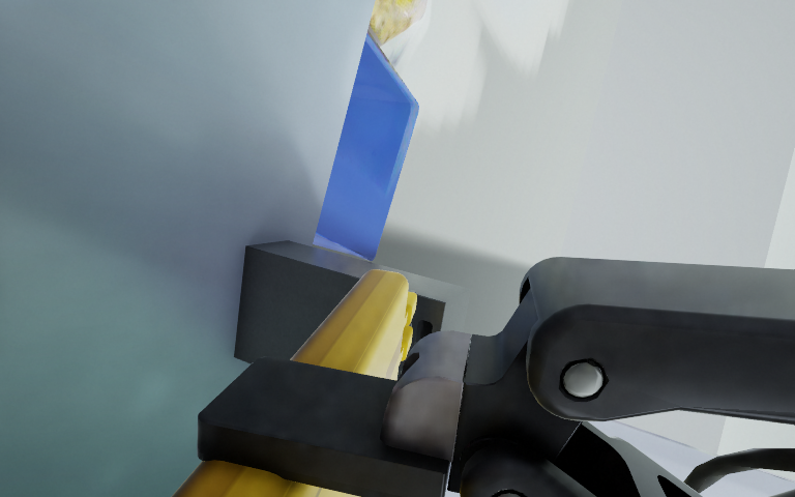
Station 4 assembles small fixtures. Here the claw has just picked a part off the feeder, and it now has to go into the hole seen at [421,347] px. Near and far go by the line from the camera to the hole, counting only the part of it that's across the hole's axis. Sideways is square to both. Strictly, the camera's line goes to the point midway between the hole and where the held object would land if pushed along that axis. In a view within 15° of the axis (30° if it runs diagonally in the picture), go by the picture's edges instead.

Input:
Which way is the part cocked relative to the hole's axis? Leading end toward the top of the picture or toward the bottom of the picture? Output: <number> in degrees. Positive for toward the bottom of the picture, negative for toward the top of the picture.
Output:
-14.3
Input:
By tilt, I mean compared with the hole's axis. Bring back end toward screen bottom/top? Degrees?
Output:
Toward screen top, 14.3°
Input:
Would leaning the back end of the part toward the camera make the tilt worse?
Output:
Yes
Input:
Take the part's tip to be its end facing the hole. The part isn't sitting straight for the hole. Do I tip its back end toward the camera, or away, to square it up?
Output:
Away
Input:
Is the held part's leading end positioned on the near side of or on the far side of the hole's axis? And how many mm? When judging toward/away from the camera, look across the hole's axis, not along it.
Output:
Near side, 10 mm
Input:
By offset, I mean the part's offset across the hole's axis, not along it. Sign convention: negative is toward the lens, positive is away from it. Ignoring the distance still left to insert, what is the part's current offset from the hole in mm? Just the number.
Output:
-10
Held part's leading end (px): x=410, y=313
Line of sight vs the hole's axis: 28.4 degrees
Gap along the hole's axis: 11 mm
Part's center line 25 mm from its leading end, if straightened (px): x=386, y=325
